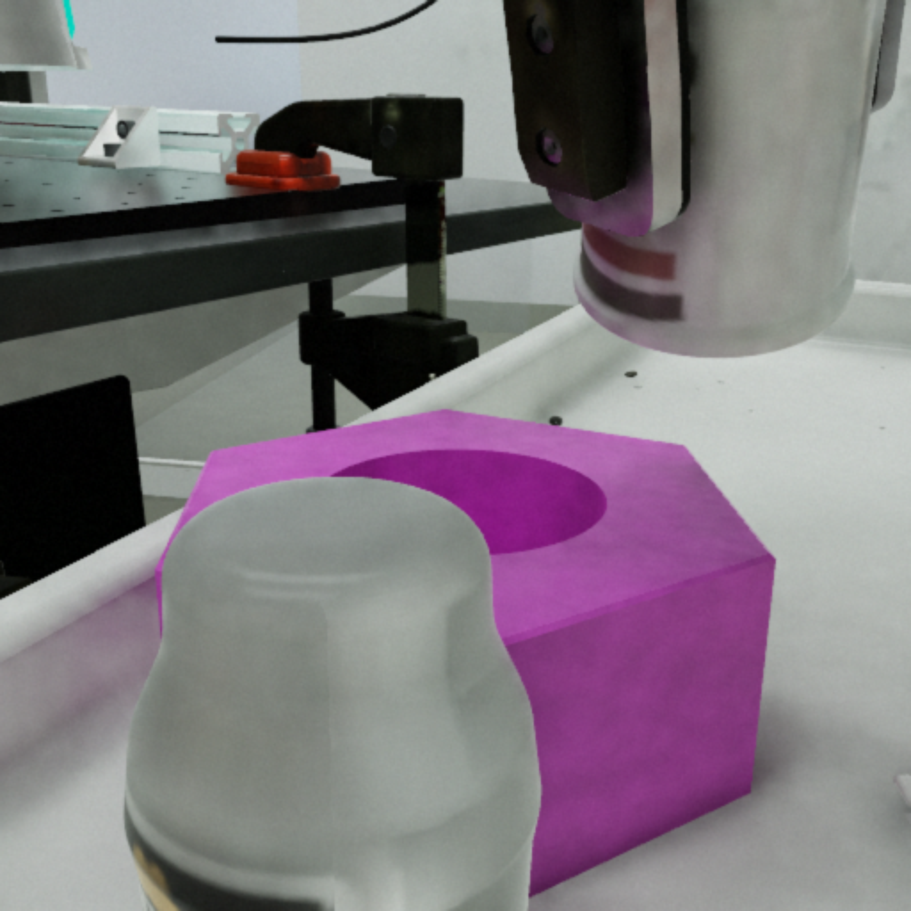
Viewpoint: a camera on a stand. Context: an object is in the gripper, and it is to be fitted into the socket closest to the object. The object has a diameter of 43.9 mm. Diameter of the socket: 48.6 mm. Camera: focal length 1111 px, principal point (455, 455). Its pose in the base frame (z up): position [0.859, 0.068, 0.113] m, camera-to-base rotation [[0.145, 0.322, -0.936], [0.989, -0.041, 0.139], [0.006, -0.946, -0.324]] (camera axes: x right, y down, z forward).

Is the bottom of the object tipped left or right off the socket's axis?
Right
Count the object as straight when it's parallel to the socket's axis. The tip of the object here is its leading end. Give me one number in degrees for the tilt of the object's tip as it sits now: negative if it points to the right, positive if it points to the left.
-3°
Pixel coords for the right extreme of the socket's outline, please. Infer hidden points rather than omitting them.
(607, 503)
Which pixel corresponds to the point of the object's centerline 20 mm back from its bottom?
(718, 167)
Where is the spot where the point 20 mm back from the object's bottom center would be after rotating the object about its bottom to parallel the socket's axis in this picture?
(720, 153)
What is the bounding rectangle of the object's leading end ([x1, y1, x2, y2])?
[573, 215, 853, 361]
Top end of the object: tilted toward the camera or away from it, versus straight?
Toward
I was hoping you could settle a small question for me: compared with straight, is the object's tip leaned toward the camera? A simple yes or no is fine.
No
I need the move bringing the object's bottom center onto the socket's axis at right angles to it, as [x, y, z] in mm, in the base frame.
[0.5, -40.7, 0.0]
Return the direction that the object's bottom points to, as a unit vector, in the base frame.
[-0.35, 0.14, -0.93]
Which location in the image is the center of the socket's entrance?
(459, 496)
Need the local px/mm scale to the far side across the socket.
2.3
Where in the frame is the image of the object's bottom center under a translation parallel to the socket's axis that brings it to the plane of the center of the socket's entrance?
(693, 484)
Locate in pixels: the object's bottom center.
(710, 281)
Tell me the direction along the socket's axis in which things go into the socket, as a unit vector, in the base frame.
[0.00, 0.00, -1.00]
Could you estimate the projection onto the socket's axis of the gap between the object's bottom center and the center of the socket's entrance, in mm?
34.8
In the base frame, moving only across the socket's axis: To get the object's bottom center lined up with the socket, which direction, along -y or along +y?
-y
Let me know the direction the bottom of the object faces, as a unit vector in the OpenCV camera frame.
[0.08, 0.76, 0.65]
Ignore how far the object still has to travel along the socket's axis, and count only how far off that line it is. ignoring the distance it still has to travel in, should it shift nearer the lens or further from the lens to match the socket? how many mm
nearer the lens, 11.1 mm
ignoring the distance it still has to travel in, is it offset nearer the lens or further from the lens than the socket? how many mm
further from the lens, 11.1 mm
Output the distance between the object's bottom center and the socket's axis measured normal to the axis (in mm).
40.7
